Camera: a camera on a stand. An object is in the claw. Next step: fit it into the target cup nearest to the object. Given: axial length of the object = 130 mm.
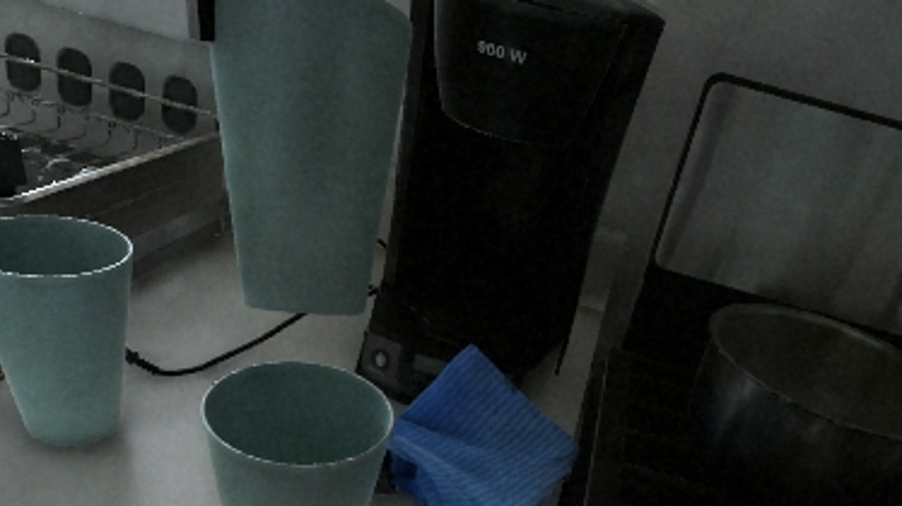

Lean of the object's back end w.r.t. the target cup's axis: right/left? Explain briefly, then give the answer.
Lower end at (305, 310)
50 mm back along its center line: (307, 202)
If it were straight, that would be at (310, 208)
The difference has a component of 3.8 px left
At about 2.32 px/mm, that's 3.8 / 2.32 = 1.6 mm
Its back end leans asin(1.6 / 50) = 2° that way, so its lower end points right
=> left

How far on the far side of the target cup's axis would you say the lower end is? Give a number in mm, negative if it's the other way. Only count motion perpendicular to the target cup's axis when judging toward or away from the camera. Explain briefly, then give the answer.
Lower end at (305, 310), target cup at (301, 408)
Gap along the axis ≈ 39.1 mm
Pushed straight in, it lands at (301, 379)
Its miss has a component of 29.2 px away from the camera
Scale that way ≈ 1.11 px/mm
Offset = 29.2 / 1.11 = 26.3 mm
=> +26.3

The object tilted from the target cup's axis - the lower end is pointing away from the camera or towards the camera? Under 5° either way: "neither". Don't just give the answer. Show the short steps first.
If it were straight, the object would be seen about 63° from end-on
It's seen about 87° from end-on
Its back end leans 87 - 63 = 24° away from the camera, so its lower end points towards the camera
=> towards
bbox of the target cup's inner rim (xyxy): [205, 363, 390, 463]
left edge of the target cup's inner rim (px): (205, 402)
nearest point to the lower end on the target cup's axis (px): (305, 337)
